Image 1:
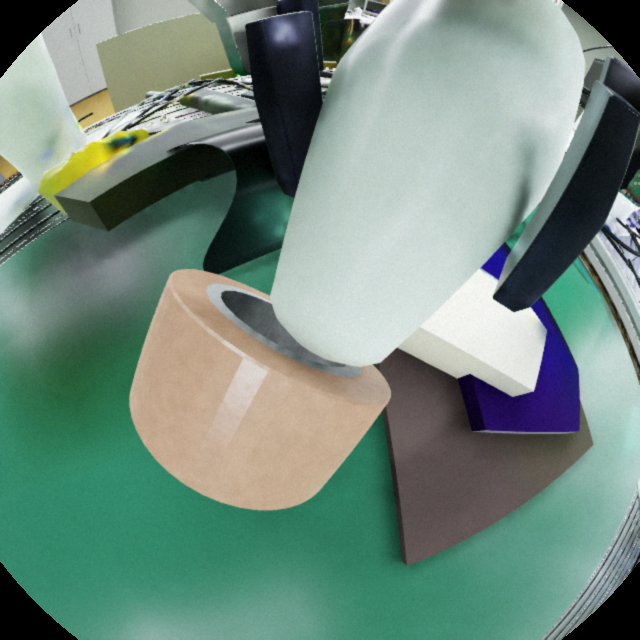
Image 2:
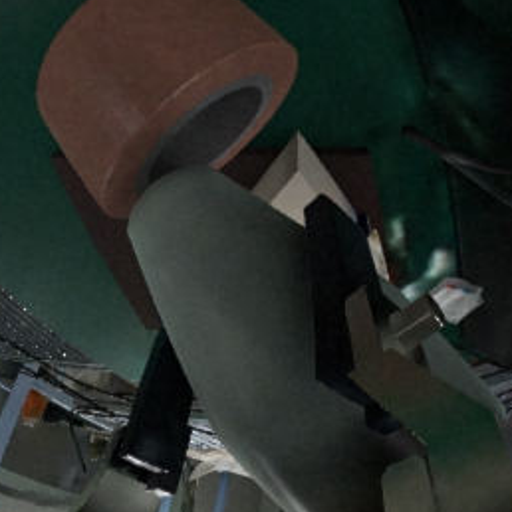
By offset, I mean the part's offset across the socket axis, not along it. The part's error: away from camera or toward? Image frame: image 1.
Toward the camera.
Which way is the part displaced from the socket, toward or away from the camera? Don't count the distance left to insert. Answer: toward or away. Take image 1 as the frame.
toward
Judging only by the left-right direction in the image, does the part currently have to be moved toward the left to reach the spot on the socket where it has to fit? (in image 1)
Yes
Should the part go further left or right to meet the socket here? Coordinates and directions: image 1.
left
